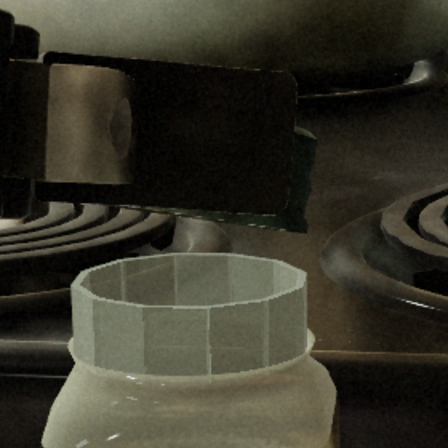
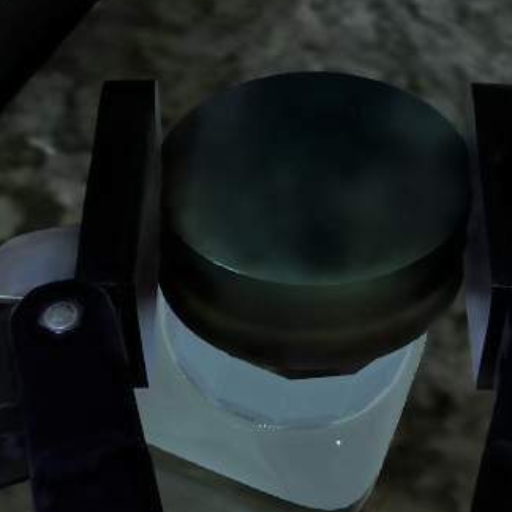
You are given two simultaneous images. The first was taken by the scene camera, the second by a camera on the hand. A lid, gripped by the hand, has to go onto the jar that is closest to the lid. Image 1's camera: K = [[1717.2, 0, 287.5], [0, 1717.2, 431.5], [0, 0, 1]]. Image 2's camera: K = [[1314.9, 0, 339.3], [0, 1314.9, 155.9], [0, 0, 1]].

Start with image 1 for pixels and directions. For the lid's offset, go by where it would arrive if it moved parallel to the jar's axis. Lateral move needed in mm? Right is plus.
3.0 mm
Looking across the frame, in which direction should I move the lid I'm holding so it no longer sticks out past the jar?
To the right.
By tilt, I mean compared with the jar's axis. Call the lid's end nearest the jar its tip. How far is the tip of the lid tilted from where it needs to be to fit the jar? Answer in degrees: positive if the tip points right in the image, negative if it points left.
-10°
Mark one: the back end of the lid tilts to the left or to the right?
right
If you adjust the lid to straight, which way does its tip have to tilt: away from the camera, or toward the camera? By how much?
Away from the camera, 12 degrees
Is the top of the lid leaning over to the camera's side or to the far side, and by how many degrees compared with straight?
To the far side, 12 degrees.
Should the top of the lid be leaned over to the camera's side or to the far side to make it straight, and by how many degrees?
To the camera's side, 12 degrees.
